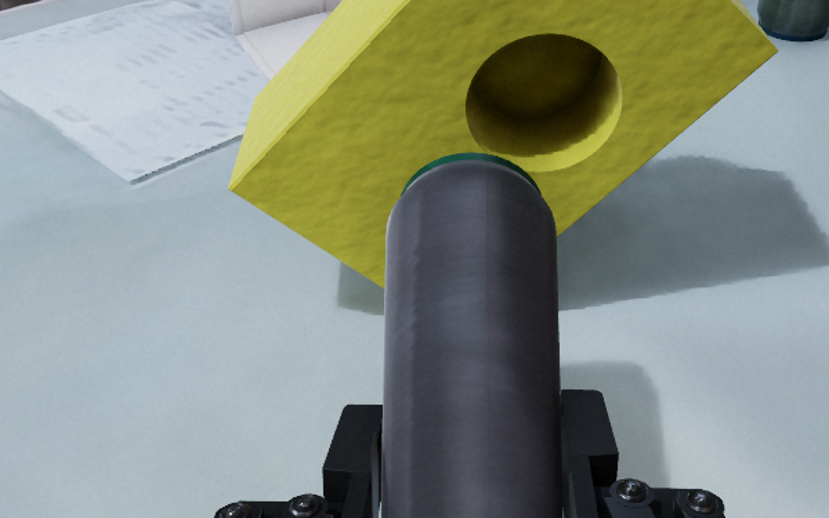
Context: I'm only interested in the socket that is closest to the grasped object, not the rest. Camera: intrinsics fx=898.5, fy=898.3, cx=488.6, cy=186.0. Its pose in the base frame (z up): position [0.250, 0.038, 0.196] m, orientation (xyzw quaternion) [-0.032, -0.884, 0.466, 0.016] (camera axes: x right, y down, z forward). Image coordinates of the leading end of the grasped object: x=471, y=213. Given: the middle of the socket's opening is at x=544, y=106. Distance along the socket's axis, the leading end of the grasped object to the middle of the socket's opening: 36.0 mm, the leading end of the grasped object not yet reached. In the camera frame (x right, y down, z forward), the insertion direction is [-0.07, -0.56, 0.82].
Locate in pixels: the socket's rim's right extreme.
x=622, y=92

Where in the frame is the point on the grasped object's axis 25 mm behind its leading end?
x=471, y=284

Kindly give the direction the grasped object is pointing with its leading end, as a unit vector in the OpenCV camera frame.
[-0.02, -0.58, 0.81]

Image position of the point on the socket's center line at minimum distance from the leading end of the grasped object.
x=563, y=182

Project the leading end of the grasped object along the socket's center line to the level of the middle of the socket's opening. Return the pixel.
x=463, y=134

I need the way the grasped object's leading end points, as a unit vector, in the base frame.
[-0.05, -1.00, 0.02]

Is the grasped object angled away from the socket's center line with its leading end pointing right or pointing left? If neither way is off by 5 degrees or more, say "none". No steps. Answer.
none

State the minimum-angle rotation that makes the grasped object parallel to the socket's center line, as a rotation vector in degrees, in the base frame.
[1, 0, 3]

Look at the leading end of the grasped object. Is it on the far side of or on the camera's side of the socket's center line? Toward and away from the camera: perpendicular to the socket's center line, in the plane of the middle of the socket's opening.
far side

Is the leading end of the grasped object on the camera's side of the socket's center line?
no
